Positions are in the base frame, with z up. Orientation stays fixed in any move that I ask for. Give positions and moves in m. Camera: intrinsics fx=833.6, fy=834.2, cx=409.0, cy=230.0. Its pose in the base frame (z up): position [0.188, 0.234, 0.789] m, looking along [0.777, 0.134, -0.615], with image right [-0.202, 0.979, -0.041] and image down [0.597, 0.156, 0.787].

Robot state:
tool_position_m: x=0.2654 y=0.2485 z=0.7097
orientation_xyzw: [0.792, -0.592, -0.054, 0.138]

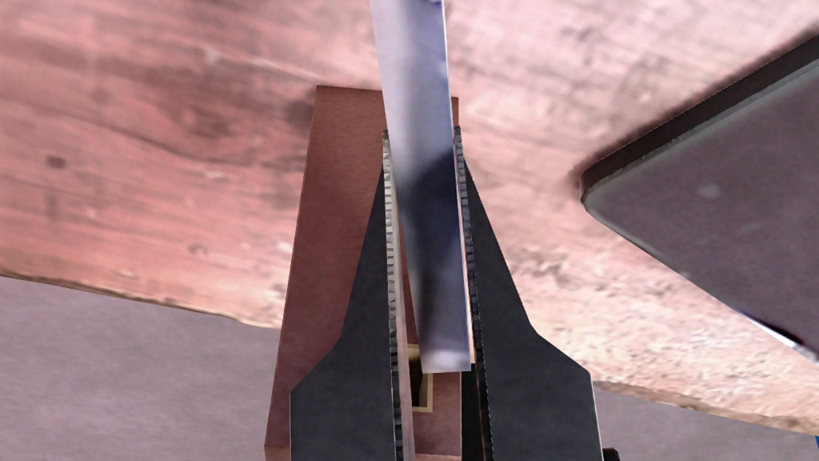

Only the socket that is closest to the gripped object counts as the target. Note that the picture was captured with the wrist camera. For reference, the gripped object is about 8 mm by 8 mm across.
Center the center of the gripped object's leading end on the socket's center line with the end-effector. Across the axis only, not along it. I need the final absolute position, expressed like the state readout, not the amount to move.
x=0.2663 y=0.2406 z=0.7105
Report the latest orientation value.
[0.792, -0.592, -0.054, 0.138]
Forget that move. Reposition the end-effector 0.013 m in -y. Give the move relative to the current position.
x=0.0000 y=-0.0130 z=0.0000
